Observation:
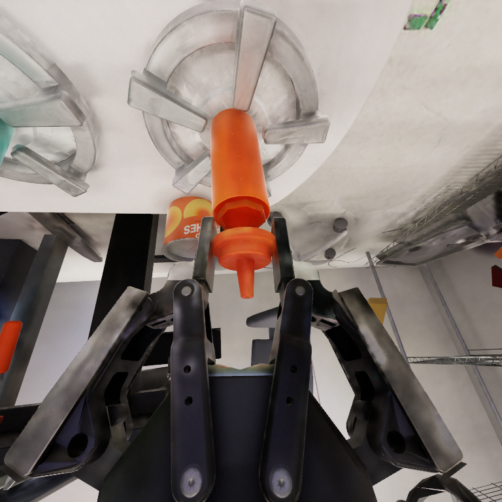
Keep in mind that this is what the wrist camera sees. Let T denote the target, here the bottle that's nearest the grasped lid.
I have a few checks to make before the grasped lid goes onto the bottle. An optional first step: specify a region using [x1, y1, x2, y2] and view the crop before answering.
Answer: [170, 160, 350, 340]
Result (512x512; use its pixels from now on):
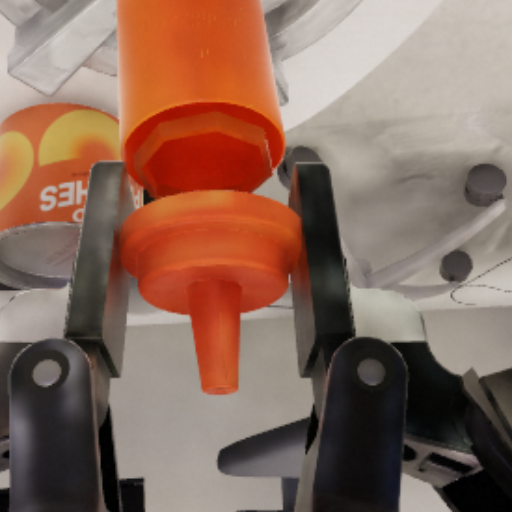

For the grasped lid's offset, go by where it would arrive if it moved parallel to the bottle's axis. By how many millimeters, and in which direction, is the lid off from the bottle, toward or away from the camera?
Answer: 3.3 mm toward the camera

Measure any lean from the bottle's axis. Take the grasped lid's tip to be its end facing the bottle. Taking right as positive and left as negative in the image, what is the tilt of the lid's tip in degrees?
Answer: 4°

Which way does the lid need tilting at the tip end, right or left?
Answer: Left

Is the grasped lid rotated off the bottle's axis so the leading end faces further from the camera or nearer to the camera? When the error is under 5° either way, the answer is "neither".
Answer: neither

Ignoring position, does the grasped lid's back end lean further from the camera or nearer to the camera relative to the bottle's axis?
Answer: further
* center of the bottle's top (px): (205, 171)
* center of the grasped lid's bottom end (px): (212, 234)
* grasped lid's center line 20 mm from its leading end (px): (213, 334)
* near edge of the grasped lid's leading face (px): (208, 188)
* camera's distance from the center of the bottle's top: 12.9 cm
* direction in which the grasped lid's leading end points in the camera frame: [-0.02, -0.92, 0.40]
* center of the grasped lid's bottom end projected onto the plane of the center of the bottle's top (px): (206, 162)
